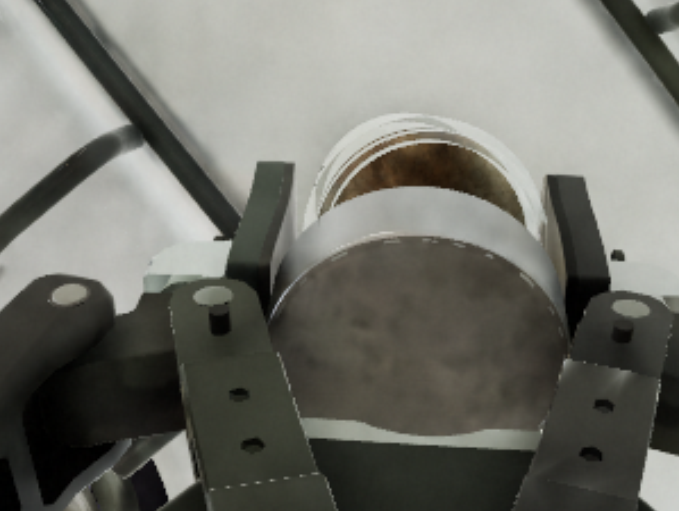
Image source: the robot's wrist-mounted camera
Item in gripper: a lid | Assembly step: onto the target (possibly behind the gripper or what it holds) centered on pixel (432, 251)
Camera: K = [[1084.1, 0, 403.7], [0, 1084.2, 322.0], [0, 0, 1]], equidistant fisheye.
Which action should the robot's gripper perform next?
Tilt the lid's tail end 4 degrees right and 23 degrees up in the image, pivoting on its leading end. Shift the lid 3.3 mm right and 8.2 mm up in the image. Then push it straight on.
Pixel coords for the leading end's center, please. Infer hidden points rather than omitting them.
(416, 314)
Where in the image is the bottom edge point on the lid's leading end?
(416, 426)
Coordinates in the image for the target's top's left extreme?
(311, 252)
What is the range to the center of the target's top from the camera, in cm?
17.6 cm
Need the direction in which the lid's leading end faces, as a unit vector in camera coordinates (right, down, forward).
[0.02, -0.57, 0.82]
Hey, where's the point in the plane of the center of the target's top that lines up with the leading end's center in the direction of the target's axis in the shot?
(412, 300)
